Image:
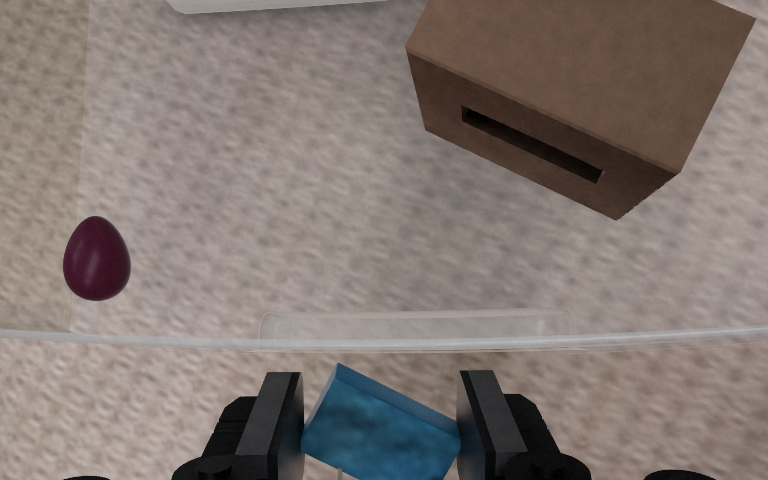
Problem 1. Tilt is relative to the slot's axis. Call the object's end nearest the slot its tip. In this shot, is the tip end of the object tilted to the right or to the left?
It's tilted to the right.
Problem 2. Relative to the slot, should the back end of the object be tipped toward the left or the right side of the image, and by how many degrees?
Toward the right side, 2.0 degrees
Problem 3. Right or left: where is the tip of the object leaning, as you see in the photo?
right
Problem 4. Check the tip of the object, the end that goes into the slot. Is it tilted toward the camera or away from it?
Toward the camera
